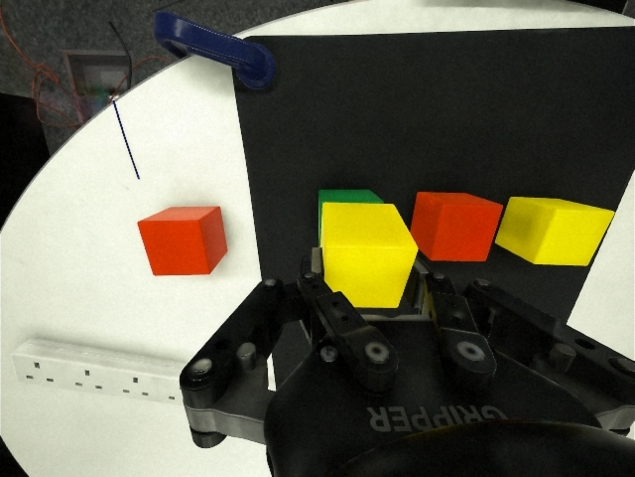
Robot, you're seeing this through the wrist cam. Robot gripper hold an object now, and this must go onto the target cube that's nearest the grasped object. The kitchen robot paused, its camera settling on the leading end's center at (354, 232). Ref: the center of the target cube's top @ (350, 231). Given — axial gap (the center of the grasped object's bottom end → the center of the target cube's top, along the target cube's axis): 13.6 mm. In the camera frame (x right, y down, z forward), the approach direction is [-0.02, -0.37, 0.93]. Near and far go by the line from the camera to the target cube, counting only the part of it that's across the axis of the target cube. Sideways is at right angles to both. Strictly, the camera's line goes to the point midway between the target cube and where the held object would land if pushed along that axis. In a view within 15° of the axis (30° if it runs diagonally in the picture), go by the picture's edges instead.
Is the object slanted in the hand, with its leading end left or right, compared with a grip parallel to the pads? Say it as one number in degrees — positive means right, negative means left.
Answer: 0
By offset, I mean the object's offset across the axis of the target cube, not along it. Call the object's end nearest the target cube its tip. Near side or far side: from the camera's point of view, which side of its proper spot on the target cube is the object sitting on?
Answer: Near side
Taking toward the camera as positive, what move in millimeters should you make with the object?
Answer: -4 mm
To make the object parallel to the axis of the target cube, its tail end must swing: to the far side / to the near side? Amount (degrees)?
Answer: Near side, 13°
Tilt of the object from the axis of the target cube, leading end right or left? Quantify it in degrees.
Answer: Right, 7°
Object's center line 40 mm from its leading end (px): (363, 269)
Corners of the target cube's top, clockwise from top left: (319, 200), (384, 200), (378, 258), (319, 259)
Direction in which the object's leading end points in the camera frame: [-0.01, -0.59, 0.81]
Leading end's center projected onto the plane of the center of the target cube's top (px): (351, 226)
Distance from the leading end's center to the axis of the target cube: 4 mm
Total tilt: 14°
